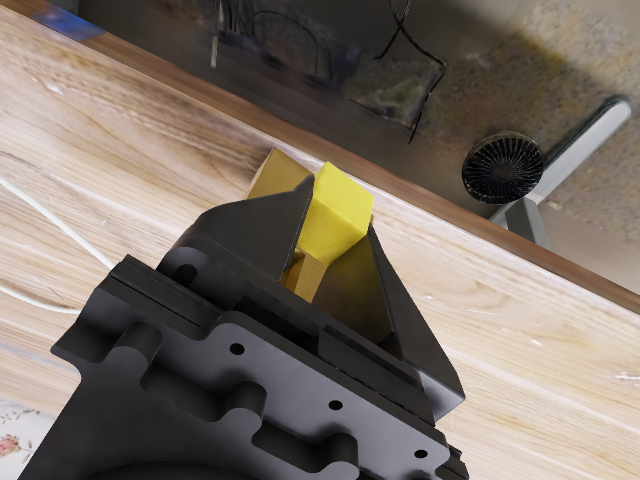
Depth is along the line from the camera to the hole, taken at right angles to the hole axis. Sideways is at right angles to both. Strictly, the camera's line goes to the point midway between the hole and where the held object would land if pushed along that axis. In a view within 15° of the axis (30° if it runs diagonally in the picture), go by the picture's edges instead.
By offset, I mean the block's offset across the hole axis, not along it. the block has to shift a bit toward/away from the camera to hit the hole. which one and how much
away, 3.5 mm
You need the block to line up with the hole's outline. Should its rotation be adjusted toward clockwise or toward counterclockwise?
It should be adjusted toward counterclockwise.
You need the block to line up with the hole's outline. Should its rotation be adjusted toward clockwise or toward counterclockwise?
It should be adjusted toward counterclockwise.
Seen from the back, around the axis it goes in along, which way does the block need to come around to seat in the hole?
Counterclockwise
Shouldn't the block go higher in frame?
Yes
